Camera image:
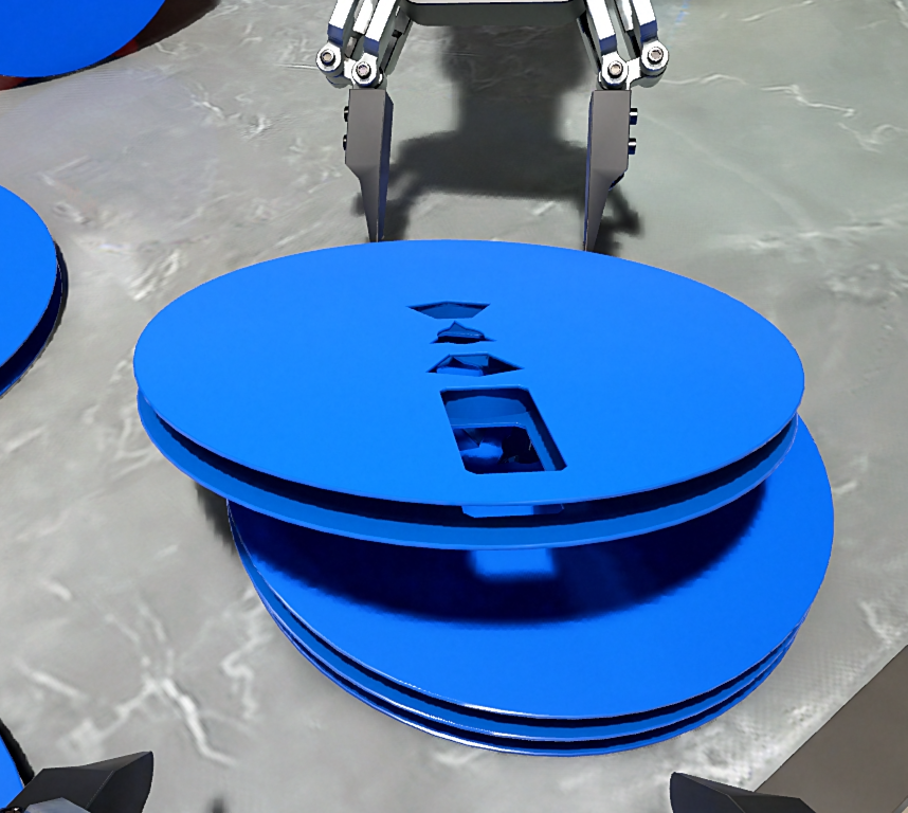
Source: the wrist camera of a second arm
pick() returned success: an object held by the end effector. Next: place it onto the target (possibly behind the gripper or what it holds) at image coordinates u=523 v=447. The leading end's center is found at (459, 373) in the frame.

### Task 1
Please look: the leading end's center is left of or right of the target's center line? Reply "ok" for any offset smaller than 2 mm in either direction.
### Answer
left
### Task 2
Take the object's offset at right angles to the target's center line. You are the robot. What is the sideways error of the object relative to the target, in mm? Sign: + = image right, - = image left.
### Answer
-21.1 mm
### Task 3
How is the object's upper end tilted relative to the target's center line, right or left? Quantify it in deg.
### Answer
5° left
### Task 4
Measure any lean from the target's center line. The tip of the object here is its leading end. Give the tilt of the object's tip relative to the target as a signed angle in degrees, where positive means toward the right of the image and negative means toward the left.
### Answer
+5°
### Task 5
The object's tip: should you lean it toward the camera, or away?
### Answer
away
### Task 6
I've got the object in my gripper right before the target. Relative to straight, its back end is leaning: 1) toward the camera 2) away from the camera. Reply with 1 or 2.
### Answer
2
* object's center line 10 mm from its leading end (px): (460, 340)
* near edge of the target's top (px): (493, 712)
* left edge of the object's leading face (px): (156, 354)
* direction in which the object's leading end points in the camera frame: [0.01, 0.90, 0.44]
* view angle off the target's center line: 45°
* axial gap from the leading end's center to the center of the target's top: 2.78 cm
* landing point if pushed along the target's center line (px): (452, 442)
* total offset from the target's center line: 2.13 cm
